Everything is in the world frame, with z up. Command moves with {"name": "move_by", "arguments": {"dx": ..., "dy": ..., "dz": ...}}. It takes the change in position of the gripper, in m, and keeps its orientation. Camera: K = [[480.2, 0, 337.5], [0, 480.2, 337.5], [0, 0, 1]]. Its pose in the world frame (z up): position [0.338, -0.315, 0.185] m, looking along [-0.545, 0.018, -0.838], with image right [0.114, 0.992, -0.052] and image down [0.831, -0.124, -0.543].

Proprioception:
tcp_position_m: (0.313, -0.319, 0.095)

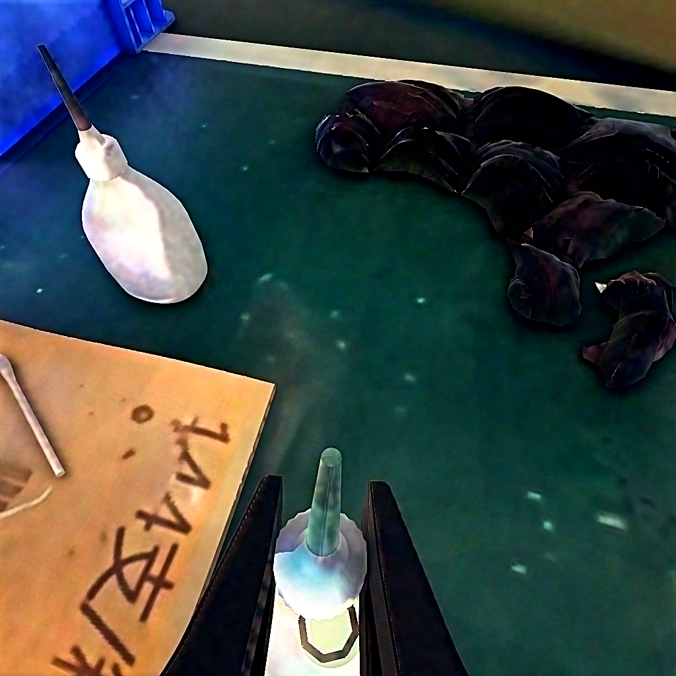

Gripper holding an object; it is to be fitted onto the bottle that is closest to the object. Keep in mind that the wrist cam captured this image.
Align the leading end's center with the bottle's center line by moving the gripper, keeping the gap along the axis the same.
{"name": "move_by", "arguments": {"dx": 0.008, "dy": 0.000, "dz": 0.000}}
